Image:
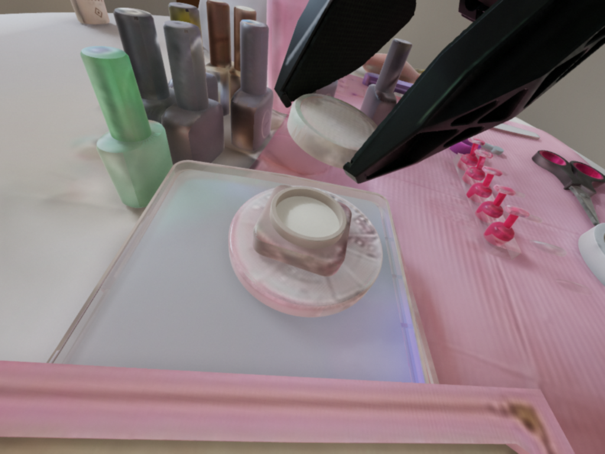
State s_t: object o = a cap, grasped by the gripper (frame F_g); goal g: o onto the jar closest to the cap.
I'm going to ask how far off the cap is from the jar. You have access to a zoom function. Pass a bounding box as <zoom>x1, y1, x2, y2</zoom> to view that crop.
<zoom>200, 80, 420, 300</zoom>
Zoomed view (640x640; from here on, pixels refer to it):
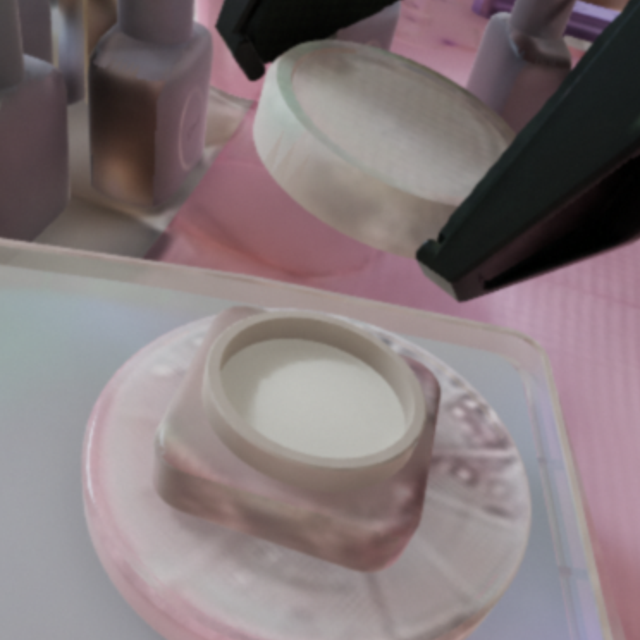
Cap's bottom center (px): (383, 169)
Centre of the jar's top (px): (317, 381)
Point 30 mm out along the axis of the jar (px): (388, 129)
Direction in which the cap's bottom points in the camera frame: [-0.30, 0.59, 0.75]
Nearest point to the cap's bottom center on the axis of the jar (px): (353, 252)
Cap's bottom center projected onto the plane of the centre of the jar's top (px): (347, 293)
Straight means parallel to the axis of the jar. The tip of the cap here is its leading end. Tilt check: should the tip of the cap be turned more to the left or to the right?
right
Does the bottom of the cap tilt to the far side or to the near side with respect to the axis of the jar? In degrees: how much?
Far side, 2°
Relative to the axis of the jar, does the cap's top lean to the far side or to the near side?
Near side
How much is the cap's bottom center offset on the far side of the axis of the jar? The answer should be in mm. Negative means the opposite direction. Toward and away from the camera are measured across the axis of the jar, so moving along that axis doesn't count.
18
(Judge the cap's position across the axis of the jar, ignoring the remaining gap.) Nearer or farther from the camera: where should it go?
nearer
